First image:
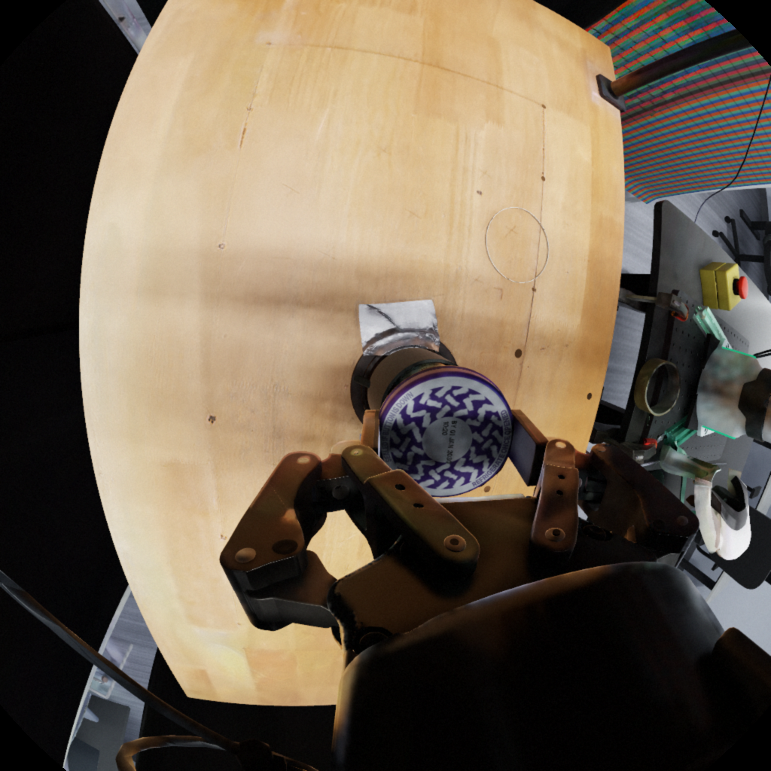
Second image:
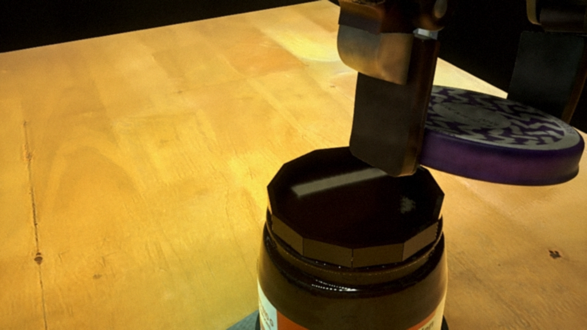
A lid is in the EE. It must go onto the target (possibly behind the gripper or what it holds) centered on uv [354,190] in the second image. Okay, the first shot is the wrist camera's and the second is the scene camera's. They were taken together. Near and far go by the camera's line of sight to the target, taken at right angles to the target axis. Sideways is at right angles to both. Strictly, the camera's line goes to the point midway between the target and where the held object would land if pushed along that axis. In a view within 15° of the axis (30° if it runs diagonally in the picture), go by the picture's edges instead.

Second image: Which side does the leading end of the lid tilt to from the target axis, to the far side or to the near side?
near side
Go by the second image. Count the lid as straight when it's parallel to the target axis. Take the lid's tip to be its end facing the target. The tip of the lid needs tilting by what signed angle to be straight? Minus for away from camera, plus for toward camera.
-12.0°
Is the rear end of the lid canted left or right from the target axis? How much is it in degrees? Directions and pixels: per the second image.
7.0 degrees right
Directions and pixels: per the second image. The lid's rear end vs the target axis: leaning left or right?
right
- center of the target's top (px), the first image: (470, 447)
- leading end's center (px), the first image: (444, 432)
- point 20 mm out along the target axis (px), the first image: (486, 462)
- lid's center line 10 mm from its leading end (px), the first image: (447, 441)
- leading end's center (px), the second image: (463, 141)
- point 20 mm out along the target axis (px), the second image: (356, 139)
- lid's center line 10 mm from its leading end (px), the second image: (472, 111)
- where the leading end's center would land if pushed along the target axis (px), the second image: (455, 193)
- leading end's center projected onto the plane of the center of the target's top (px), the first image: (430, 418)
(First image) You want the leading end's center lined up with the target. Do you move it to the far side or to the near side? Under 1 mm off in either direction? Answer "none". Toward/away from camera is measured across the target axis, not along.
far side
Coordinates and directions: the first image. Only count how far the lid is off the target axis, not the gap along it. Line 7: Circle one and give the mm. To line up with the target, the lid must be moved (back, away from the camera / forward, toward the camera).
Back, away from the camera, 33.5 mm
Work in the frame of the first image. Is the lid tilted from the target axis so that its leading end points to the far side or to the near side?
far side
